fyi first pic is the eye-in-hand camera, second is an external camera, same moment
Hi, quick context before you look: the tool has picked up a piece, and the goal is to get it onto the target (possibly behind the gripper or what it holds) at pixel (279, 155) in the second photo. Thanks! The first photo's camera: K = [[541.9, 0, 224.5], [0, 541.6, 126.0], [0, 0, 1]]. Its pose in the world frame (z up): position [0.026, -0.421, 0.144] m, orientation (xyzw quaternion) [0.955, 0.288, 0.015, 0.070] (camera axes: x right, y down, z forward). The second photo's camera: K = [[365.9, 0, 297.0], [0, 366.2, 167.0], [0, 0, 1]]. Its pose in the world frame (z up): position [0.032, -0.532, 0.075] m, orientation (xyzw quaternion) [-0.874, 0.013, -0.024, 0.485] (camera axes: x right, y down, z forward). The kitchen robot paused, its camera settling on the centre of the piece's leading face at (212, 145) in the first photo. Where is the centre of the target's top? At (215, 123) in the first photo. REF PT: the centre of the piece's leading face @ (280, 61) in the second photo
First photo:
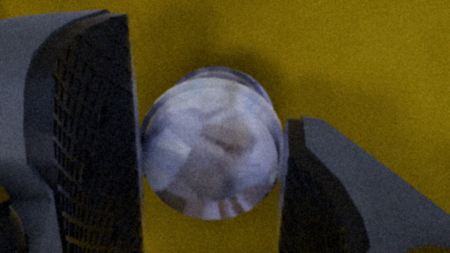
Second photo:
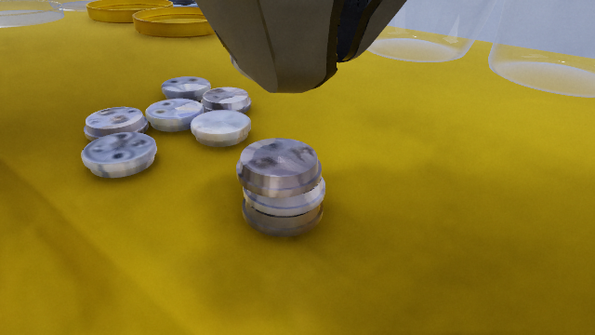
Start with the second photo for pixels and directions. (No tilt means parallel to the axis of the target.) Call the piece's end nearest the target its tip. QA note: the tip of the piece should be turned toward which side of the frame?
Right
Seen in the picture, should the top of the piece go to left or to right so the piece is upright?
left
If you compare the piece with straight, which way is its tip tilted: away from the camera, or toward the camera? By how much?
Away from the camera, 14 degrees
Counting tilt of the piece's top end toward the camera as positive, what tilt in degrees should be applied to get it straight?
-14°
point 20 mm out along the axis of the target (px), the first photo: (212, 137)
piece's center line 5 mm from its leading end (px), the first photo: (210, 158)
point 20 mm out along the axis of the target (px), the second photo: (279, 91)
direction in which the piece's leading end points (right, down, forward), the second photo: [-0.15, 0.69, 0.71]
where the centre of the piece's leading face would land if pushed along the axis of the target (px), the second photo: (280, 155)
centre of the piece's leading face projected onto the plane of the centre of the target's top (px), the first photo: (216, 123)
